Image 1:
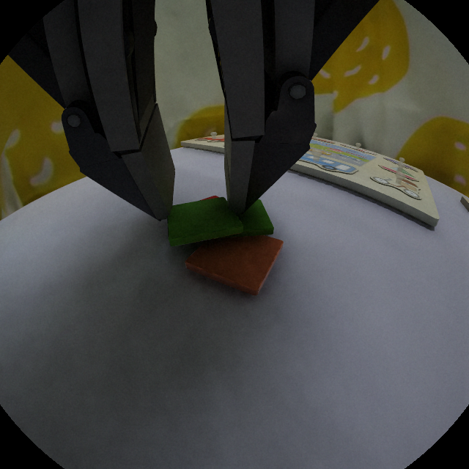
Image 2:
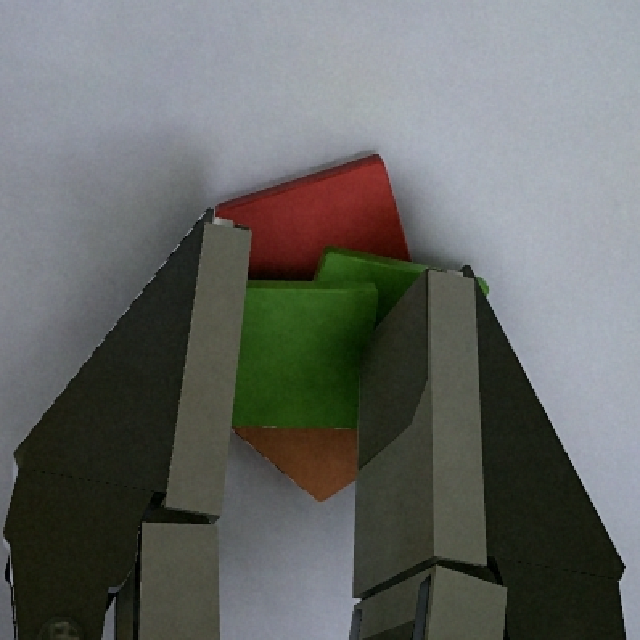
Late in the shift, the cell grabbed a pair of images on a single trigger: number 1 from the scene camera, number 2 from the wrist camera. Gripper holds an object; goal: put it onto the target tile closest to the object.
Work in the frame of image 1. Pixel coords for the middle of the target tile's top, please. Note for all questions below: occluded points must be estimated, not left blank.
(236,213)
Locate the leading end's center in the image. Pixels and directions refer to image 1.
(201,221)
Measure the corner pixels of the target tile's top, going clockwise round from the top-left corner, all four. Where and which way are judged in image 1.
(205,201), (260,198), (275,228), (203,233)
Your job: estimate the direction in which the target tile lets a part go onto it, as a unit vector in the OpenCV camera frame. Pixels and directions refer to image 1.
[0.02, 0.82, 0.57]
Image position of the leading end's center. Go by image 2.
(284,351)
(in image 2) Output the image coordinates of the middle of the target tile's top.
(382,340)
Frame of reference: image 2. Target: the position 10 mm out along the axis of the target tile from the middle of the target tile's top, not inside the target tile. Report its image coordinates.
(393,379)
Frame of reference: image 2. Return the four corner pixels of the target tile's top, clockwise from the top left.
(326,251), (492,287), (432,420), (278,390)
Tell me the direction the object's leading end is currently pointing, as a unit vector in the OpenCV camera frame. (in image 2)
[0.02, -0.48, 0.88]
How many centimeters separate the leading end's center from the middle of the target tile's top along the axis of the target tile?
0.03 cm
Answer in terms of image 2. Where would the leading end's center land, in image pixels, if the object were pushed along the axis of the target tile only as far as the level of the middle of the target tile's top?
(284,350)
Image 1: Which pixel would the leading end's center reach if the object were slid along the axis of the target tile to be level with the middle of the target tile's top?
(201,221)
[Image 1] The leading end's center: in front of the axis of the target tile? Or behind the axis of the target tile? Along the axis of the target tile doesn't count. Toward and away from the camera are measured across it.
in front
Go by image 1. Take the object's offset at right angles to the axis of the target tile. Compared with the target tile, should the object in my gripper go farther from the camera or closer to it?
It should go farther from the camera.
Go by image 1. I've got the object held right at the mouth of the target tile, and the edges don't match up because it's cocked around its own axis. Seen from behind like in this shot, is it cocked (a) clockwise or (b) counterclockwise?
b
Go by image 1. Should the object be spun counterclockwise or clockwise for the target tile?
Clockwise
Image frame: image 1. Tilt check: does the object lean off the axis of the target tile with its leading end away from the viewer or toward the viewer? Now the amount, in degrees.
away, 0.2°
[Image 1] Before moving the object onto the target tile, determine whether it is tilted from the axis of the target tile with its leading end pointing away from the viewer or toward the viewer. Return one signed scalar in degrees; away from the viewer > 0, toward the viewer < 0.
0.2
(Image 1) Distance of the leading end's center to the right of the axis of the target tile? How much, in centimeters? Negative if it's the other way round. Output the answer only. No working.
-1.42
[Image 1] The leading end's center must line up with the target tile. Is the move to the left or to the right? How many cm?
right, 1.42 cm
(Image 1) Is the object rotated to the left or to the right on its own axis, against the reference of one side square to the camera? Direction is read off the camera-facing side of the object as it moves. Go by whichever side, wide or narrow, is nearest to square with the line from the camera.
right
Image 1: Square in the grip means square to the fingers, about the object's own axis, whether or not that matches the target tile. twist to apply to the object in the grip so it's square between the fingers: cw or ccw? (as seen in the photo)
cw
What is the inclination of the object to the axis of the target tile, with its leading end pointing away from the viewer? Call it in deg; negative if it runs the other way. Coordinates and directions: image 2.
0.0
